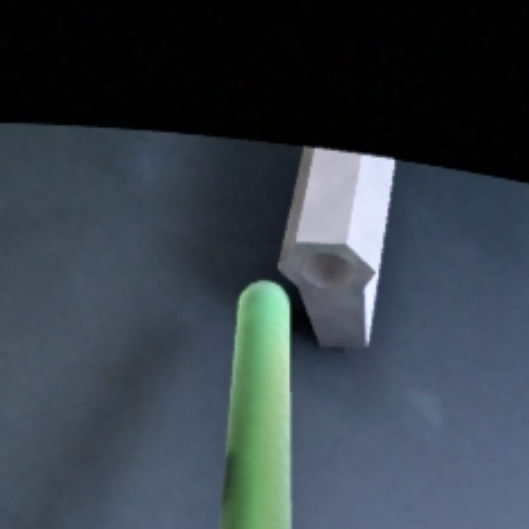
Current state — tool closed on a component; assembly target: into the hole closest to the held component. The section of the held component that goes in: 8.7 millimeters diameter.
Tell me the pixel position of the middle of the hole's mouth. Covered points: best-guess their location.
(327, 271)

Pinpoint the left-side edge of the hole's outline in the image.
(299, 265)

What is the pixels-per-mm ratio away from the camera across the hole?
3.8

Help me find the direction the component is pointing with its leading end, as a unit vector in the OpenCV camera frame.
[0.01, -0.47, 0.88]

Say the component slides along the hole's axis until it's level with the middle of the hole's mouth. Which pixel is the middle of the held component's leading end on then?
(272, 259)

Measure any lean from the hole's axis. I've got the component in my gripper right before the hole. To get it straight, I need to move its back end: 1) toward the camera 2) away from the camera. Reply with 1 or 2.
2

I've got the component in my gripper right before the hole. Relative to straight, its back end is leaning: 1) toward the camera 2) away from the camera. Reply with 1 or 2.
1

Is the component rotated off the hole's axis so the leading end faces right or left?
left

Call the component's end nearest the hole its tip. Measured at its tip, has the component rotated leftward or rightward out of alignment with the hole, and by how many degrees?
Leftward, 7°

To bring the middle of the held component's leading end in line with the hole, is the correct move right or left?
right

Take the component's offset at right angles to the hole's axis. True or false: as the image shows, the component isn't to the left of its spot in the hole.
False
